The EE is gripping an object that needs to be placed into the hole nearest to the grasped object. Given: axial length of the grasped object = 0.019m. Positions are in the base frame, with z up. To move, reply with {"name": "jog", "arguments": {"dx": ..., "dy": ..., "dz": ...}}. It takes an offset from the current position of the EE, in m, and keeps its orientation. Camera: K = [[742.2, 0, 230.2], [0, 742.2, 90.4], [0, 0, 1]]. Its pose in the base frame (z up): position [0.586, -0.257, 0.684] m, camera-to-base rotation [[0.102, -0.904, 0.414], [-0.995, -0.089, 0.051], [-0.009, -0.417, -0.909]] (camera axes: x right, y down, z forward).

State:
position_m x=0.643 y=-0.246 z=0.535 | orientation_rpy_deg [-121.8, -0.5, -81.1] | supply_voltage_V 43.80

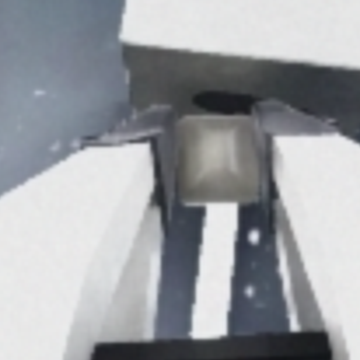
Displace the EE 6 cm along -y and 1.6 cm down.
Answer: {"name": "jog", "arguments": {"dx": 0.000, "dy": -0.060, "dz": -0.016}}
